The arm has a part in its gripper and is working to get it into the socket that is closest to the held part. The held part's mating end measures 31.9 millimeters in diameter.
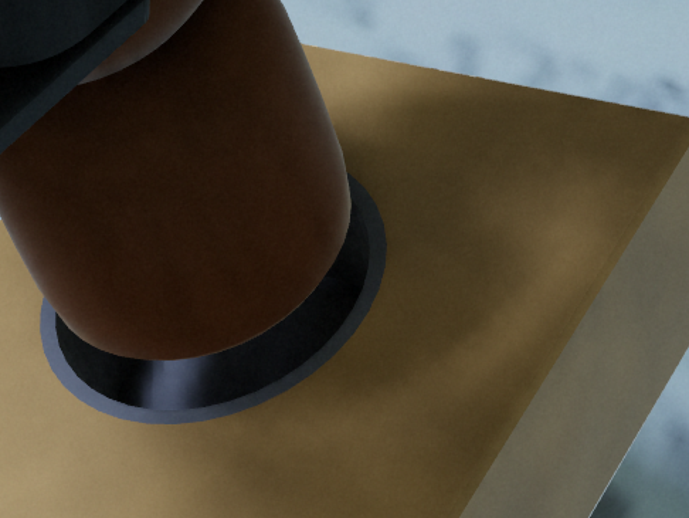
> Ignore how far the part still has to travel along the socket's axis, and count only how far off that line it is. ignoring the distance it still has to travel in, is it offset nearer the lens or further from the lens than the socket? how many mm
nearer the lens, 2 mm
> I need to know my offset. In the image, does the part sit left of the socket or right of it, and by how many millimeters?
Right of it, 1 mm
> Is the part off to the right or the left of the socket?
It's off to the right.
